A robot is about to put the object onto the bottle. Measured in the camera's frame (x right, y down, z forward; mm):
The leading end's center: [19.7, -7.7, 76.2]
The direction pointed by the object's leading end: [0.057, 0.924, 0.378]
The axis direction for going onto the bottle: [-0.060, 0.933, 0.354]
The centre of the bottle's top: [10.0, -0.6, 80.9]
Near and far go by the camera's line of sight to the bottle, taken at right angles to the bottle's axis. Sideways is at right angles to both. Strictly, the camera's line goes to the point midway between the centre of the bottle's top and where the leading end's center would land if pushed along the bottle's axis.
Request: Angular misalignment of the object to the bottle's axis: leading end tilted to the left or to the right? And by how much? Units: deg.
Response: right, 6 degrees
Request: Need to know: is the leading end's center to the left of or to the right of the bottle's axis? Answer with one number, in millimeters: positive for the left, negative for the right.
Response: -9
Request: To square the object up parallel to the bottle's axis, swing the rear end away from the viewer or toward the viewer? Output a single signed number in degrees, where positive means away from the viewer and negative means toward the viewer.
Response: 3
